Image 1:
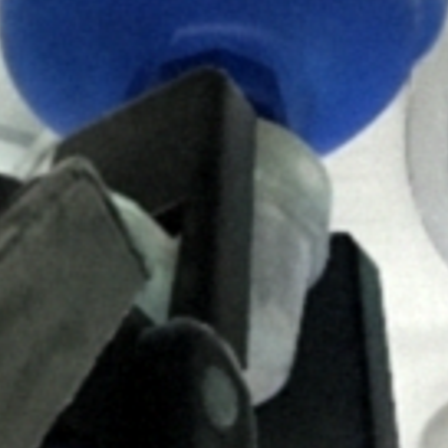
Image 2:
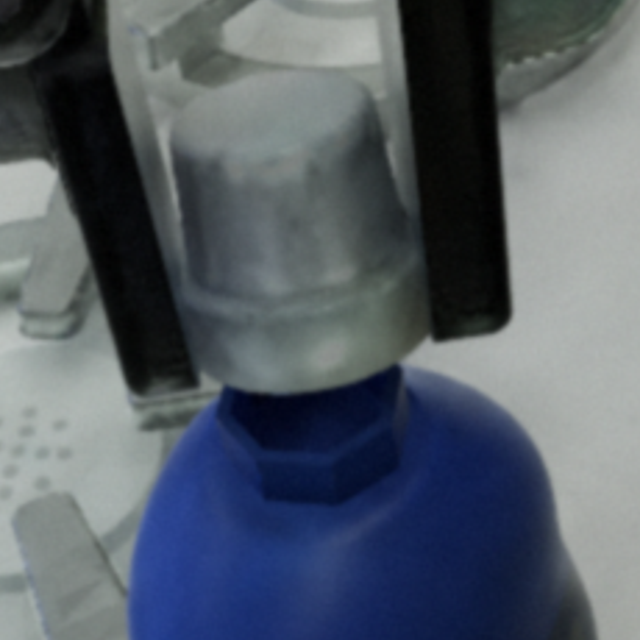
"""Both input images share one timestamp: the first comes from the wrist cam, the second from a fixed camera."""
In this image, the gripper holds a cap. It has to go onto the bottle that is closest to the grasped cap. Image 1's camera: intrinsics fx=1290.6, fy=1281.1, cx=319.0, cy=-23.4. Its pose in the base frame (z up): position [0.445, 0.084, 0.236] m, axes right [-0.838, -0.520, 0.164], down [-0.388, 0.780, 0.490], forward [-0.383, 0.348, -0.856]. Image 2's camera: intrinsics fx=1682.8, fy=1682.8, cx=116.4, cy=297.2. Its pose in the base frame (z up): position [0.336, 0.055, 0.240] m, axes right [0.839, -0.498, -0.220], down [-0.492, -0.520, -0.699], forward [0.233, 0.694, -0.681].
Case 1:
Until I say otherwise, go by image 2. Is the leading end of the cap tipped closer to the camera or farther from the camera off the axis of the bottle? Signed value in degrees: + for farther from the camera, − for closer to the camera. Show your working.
If it were straight, the cap would be seen about 44° from end-on
It's seen about 59° from end-on
Its rear end leans 59 - 44 = 15° farther from the camera, so its leading end points closer to the camera
=> -15
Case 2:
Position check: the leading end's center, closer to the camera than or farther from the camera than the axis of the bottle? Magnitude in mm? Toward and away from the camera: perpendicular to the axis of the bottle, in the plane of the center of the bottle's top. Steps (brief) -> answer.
Image 2: leading end at (312, 326), bottle at (308, 391)
Image 1: leading end at (223, 186), bottle at (216, 146)
Let g be the gap along the axis, d the offset away from image 2's camera, and s the offset to the right in image 2
s ≈ 1.7 mm
In image 2 it looks 6.1 mm out along the axis: 0.67 g + 0.74 d - 0.01 s = 6.1
In image 1 it looks 0.2 mm across the axis (right is positive): -0.89 d - 0.45 s = 0.2
Solving: g = 10.3 mm, d = -1.1 mm
=> 1.1 mm closer
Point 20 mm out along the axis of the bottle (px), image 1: (233, 258)
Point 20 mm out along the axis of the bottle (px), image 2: (278, 251)
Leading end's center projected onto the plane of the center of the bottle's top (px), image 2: (326, 395)
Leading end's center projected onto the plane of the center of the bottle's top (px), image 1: (215, 133)
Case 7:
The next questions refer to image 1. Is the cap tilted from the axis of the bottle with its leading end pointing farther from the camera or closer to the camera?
Closer
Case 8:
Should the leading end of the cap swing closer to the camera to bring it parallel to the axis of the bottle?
No
